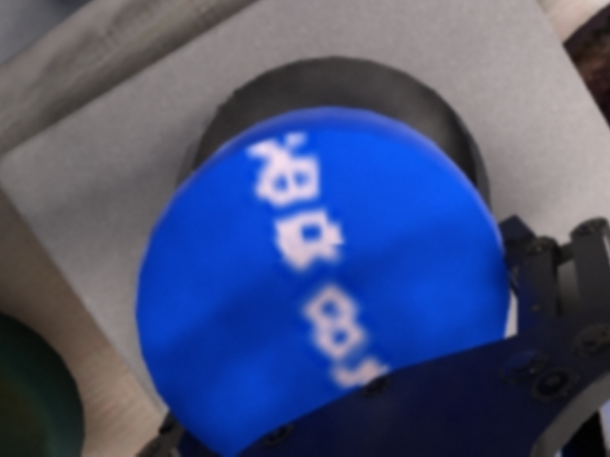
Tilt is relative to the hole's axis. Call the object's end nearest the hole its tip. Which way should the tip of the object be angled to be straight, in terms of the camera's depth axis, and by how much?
Away from the camera, 2°

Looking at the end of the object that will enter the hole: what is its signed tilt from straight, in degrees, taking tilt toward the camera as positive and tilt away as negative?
2°

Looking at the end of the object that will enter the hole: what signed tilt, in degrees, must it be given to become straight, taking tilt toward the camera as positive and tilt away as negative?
-2°

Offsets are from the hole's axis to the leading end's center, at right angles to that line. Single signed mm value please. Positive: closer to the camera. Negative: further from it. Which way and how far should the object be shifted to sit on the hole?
8

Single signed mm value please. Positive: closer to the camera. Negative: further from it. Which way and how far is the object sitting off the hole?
-8
